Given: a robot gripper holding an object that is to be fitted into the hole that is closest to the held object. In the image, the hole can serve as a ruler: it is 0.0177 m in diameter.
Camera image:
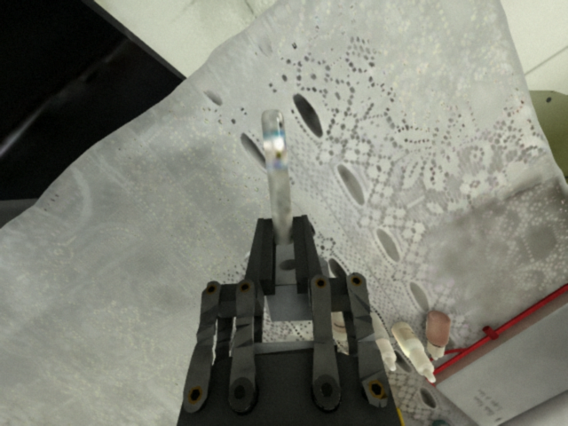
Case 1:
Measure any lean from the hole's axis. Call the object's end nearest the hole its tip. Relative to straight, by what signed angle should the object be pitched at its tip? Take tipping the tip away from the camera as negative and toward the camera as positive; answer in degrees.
+4°
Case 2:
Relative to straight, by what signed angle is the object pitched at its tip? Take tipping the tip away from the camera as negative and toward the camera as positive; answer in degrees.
-4°
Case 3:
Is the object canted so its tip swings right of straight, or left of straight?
Left
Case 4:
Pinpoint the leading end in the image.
(284, 240)
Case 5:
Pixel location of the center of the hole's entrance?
(289, 264)
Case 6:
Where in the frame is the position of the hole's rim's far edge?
(288, 259)
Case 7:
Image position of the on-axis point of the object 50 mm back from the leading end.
(278, 181)
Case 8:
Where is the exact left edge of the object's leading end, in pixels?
(274, 241)
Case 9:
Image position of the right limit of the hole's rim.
(299, 262)
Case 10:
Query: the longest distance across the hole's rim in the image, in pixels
21 px
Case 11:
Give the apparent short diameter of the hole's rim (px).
11 px
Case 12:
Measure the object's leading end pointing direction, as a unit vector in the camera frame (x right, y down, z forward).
[0.09, 0.94, 0.33]
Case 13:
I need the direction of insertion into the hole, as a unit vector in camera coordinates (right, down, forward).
[0.17, 0.95, 0.27]
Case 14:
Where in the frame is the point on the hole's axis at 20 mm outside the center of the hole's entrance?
(285, 243)
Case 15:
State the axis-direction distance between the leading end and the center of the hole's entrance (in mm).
21.9 mm
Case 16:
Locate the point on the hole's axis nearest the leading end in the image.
(285, 241)
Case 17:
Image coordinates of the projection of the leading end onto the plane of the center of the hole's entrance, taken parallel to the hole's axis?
(288, 264)
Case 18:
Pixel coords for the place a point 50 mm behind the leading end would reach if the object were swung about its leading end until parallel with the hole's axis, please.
(273, 181)
